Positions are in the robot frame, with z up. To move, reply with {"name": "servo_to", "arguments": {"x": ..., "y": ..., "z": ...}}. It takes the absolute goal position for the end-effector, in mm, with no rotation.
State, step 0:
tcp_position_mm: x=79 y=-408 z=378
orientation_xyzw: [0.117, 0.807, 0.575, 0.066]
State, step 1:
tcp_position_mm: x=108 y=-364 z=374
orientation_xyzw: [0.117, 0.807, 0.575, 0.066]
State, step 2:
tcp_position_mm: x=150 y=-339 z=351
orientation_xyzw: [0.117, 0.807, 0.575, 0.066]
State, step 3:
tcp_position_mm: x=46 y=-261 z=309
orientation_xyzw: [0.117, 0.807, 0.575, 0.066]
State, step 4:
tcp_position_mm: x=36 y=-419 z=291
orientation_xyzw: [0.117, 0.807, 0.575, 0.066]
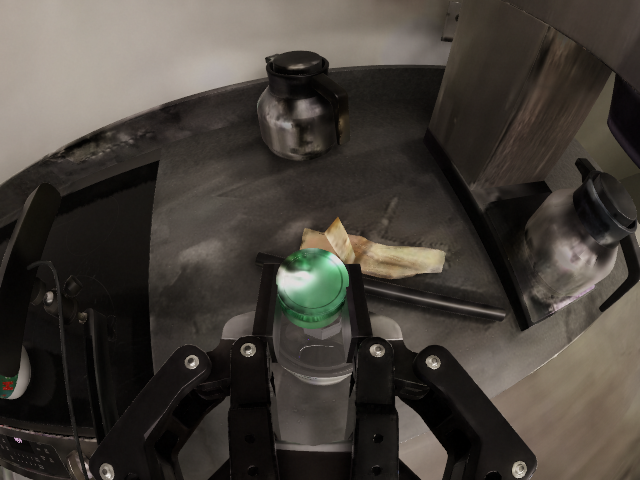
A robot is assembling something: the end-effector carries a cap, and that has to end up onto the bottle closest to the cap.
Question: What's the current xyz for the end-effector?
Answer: x=36 y=-419 z=291
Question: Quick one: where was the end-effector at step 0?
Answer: x=79 y=-408 z=378
